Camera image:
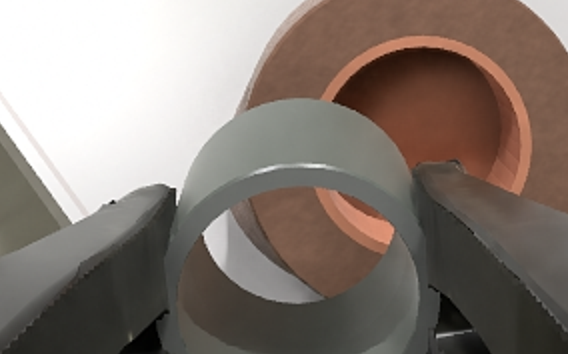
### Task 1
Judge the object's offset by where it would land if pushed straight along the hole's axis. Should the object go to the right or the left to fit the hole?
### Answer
It should go to the right.
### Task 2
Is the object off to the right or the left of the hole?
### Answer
It's off to the left.
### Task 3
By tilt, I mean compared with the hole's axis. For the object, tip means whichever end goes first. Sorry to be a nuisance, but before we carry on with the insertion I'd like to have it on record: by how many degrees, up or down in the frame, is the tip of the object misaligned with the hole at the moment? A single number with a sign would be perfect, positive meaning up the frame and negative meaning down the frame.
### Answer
+7°
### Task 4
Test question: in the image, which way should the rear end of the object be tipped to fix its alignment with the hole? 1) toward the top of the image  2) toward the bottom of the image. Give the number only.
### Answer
1
